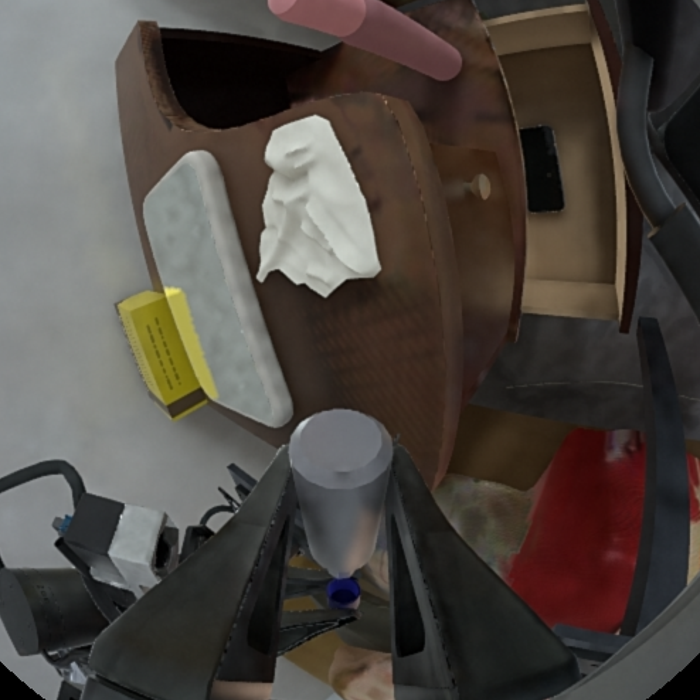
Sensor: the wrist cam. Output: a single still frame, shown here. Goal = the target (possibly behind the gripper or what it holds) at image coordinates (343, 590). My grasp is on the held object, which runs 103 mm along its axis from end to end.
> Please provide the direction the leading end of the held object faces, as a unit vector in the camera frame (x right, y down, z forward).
[0.00, 0.88, 0.47]

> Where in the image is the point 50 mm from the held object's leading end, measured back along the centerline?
[340, 526]

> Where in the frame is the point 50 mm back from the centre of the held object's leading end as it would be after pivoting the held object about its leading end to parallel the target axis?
[341, 516]

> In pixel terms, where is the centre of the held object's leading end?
[341, 566]

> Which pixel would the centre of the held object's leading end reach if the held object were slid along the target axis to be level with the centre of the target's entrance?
[341, 583]

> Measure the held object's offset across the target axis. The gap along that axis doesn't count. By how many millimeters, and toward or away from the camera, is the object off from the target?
4.4 mm away from the camera.

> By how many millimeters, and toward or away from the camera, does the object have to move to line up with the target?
4.4 mm toward the camera.

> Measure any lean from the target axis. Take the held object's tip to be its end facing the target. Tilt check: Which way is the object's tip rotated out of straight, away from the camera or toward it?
The tip is rotated 5° away from the camera.

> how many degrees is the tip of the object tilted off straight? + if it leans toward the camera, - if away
-5°

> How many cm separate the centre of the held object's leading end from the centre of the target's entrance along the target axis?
Hard to tell at this size: roughly 2.30 to 4.40 cm. A closer look would help.

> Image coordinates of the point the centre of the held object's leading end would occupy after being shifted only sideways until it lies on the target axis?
[343, 574]

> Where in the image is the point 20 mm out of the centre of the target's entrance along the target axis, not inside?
[343, 578]
